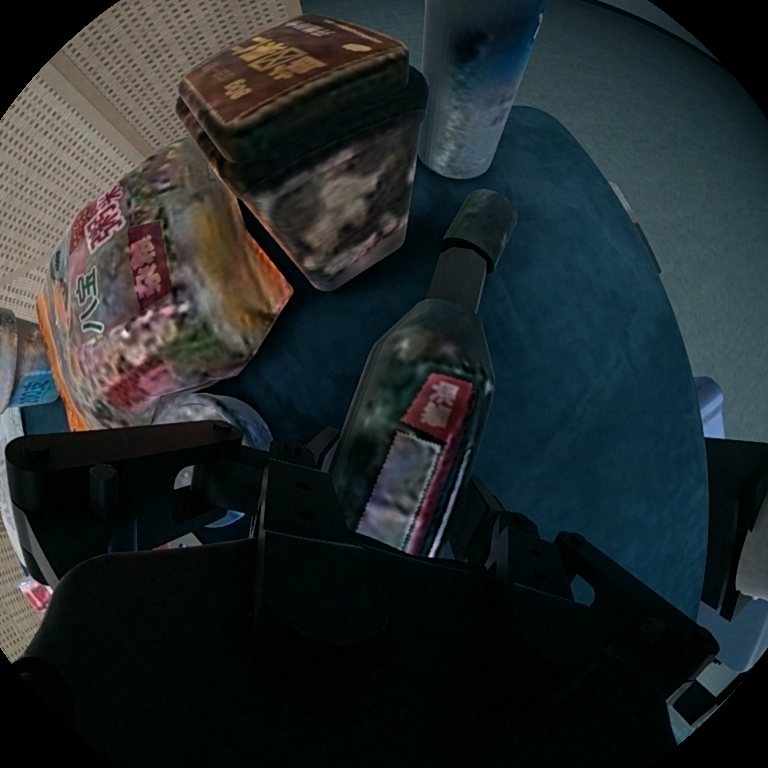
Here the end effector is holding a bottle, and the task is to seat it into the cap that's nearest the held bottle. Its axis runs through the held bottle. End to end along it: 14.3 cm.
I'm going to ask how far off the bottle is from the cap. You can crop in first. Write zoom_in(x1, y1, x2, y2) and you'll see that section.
zoom_in(320, 140, 580, 400)
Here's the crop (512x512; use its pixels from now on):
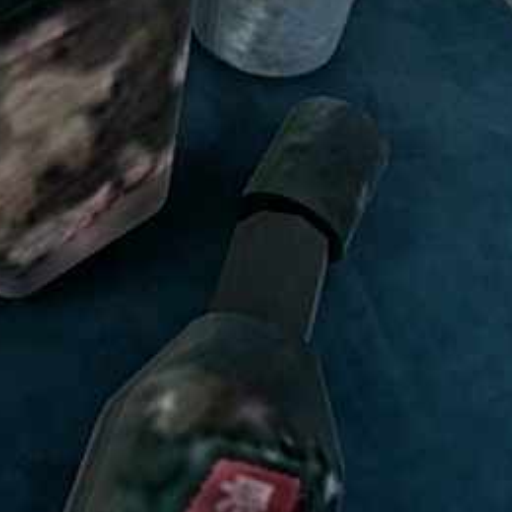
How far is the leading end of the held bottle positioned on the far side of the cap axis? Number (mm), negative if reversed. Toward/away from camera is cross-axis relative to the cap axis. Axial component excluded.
-3
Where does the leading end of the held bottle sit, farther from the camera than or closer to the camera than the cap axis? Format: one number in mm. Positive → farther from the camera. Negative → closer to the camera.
-3
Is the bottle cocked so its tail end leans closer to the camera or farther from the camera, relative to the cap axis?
closer
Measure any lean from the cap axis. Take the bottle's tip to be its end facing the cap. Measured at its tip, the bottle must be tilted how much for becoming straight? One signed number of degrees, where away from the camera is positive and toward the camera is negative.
-10°
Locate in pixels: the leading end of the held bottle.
(282, 242)
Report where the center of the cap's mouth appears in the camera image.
(289, 230)
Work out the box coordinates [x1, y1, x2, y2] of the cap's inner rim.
[243, 196, 336, 261]
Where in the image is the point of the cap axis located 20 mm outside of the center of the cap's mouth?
(252, 298)
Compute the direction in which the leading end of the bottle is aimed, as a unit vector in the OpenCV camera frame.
[0.32, -0.92, 0.21]
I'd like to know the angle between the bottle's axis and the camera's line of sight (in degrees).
53°
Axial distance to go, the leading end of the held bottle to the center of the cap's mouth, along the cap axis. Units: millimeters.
5 mm
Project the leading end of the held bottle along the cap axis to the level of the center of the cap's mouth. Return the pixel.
(291, 225)
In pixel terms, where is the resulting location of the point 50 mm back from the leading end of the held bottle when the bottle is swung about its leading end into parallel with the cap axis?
(179, 432)
